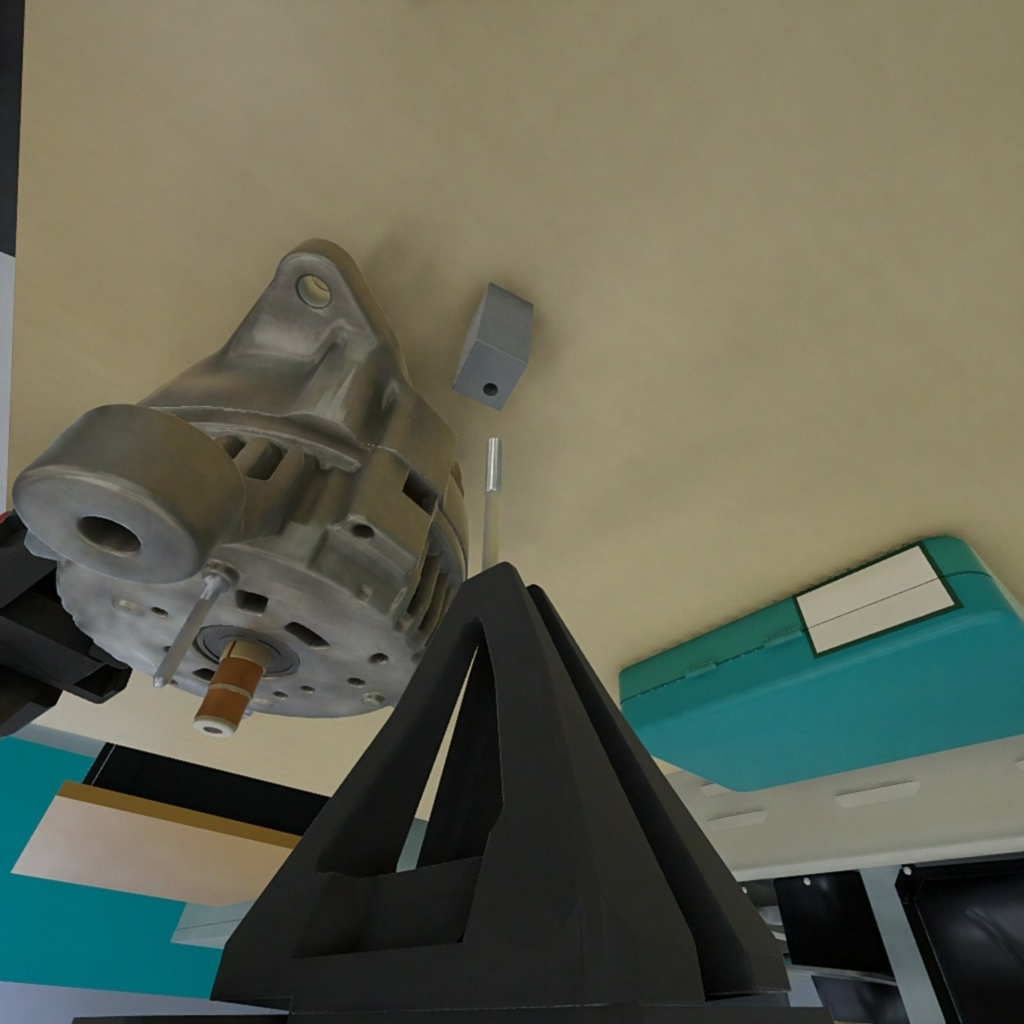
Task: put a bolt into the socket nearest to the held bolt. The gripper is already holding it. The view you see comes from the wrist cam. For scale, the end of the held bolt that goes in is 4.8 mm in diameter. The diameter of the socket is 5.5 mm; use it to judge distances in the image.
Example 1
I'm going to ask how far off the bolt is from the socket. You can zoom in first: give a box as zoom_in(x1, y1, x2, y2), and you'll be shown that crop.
zoom_in(430, 350, 590, 510)
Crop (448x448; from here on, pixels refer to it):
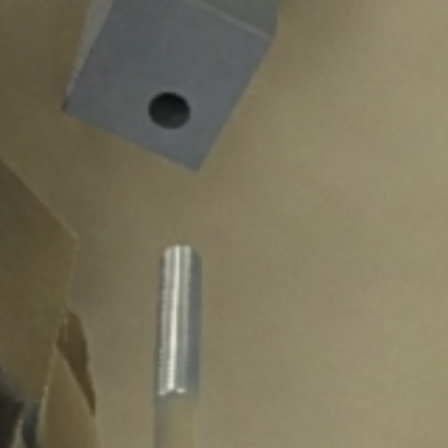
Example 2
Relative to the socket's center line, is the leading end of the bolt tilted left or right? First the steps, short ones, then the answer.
Leading end at (181,258)
20 mm back along its center line: (176,377)
If it were straight, that would be at (163,376)
The difference has a component of 13.0 px right
At about 9.49 px/mm, that's 13.0 / 9.49 = 1.4 mm
Its rear end leans asin(1.4 / 20) = 4° that way, so its leading end points left
So: Left
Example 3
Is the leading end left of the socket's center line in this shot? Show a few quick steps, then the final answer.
Leading end at (181,258), socket at (169,110)
Gap along the axis ≈ 29.3 mm
Pushed straight in, it lands at (201,117)
Its miss has a component of 33.2 px right
Scale that way ≈ 7.78 px/mm
Offset = 33.2 / 7.78 = 4.3 mm
So: No
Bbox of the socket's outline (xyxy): [148, 92, 190, 129]
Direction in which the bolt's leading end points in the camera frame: [0.00, -0.72, 0.69]
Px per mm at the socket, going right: 7.8
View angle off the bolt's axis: 38 deg
